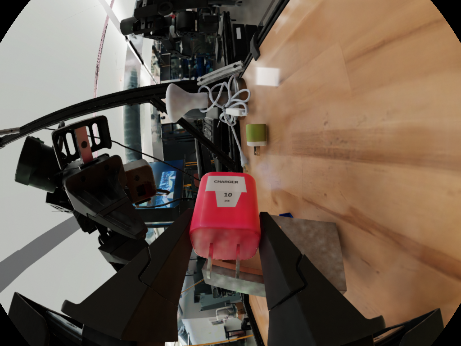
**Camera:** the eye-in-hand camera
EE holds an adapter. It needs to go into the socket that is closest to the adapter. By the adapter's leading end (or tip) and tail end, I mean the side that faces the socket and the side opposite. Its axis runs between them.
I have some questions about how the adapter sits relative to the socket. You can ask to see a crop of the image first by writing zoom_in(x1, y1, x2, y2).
zoom_in(110, 140, 310, 340)
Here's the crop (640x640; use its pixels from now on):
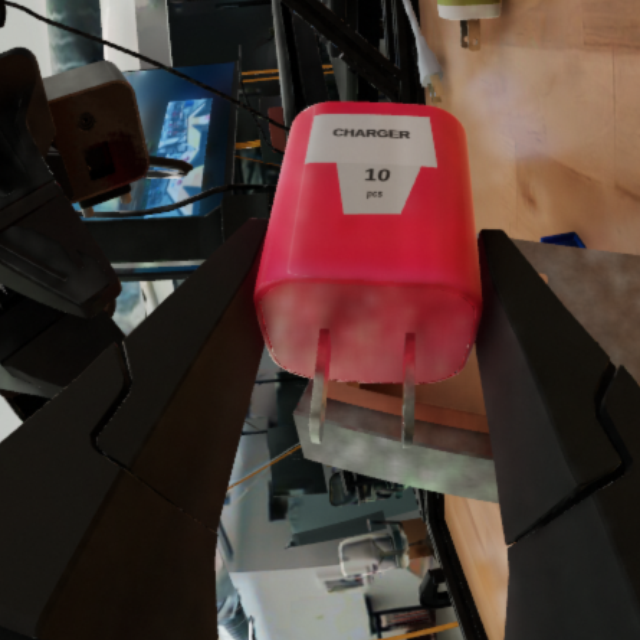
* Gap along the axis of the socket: 17 mm
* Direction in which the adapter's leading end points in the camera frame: [-0.01, 0.78, 0.62]
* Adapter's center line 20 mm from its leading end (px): [373, 232]
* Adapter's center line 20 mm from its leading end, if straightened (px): [370, 217]
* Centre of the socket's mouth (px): [447, 332]
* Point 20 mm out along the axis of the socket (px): [453, 268]
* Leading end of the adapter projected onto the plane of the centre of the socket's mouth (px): [375, 348]
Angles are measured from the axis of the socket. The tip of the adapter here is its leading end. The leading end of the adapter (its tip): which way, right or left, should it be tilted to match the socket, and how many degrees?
Right, 2.1°
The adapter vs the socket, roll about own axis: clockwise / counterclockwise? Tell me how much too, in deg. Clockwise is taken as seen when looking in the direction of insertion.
Counterclockwise, 14.6 degrees
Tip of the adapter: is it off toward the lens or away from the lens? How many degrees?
Away from the lens, 10.4°
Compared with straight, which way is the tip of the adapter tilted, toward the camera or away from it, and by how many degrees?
Away from the camera, 10.4°
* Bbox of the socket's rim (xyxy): [344, 261, 532, 419]
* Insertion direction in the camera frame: [0.01, 0.88, 0.47]
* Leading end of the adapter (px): [373, 296]
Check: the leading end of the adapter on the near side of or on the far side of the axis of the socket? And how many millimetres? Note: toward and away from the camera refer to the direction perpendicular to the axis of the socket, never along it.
Near side, 5 mm
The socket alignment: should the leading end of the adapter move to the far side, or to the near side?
Far side
